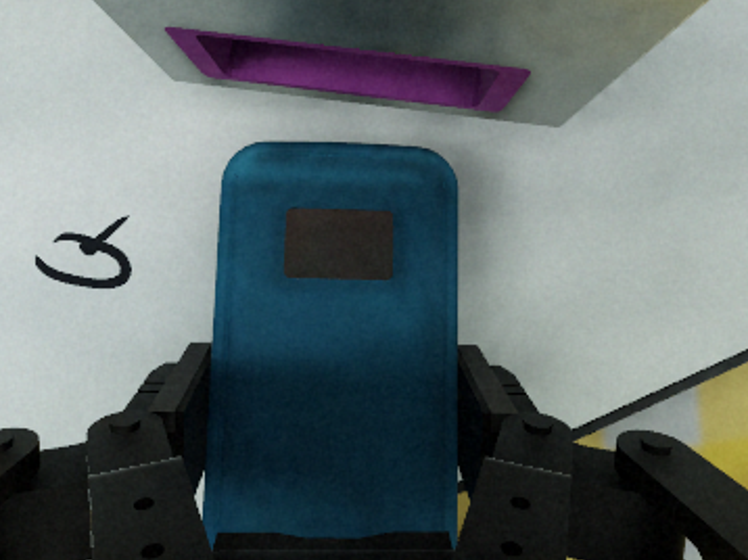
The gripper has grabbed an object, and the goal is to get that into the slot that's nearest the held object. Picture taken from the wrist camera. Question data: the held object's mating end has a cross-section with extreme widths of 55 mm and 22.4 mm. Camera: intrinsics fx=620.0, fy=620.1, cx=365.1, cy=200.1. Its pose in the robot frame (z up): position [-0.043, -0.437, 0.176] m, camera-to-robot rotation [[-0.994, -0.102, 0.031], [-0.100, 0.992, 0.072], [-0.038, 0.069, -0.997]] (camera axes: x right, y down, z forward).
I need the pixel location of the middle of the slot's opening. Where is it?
(348, 73)
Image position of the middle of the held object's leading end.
(341, 150)
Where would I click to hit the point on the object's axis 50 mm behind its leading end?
(335, 356)
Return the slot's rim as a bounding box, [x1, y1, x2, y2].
[193, 34, 501, 107]
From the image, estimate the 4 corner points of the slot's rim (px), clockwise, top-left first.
(193, 34), (501, 70), (479, 107), (224, 76)
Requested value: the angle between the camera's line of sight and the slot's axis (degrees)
71 degrees
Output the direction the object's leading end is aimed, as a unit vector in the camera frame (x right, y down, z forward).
[0.02, -0.99, 0.14]
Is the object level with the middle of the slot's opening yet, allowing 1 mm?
no
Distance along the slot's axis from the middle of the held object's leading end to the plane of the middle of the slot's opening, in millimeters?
8.8 mm
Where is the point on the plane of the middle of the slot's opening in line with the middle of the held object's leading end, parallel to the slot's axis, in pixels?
(346, 116)
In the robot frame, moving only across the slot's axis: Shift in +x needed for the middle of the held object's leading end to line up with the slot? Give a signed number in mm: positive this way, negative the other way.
-2.0
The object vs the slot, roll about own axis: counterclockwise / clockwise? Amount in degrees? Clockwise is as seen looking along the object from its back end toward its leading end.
clockwise, 4 degrees
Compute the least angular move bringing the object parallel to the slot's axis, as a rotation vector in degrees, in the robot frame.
[0, 1, -6]
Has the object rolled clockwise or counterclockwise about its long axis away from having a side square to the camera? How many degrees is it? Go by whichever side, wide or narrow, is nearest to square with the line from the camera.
0 degrees
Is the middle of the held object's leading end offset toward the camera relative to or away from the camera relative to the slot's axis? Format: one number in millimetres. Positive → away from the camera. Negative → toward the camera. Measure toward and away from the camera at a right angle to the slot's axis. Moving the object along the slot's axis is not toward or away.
32.9
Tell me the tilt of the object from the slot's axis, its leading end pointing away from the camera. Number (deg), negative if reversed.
1
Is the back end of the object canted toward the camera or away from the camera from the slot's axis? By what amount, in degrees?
toward, 1 degree
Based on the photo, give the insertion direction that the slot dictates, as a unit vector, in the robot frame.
[-0.02, -0.98, -0.20]
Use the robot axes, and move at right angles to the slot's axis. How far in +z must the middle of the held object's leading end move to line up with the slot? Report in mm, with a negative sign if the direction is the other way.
32.1
